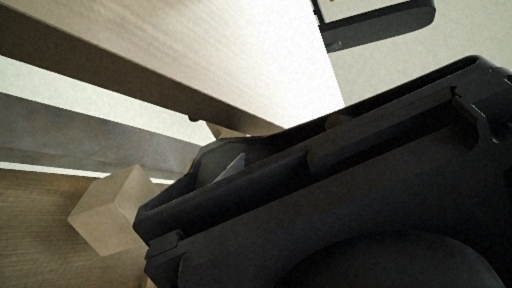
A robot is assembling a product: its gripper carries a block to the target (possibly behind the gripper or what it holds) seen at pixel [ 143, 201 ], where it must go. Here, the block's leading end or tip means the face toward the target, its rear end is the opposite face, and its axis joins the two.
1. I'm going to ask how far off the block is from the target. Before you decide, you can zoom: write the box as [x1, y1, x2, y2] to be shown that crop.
[30, 58, 260, 288]
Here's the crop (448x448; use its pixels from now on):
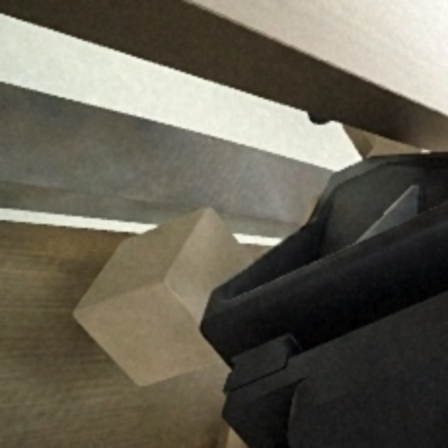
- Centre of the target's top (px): [221, 280]
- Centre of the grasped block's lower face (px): [355, 205]
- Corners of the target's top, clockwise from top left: [209, 201], [270, 280], [234, 364], [163, 280]
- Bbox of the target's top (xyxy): [163, 201, 270, 364]
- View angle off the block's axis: 64°
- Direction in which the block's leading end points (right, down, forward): [-0.88, 0.32, 0.34]
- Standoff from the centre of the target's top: 33.3 mm
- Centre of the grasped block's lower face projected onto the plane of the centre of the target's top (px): [249, 244]

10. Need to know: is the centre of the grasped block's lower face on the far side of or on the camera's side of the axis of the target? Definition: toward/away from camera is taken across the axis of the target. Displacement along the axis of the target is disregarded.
Far side

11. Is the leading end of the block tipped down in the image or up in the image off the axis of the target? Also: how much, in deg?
1° up

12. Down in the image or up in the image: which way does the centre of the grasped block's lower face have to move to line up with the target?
Down
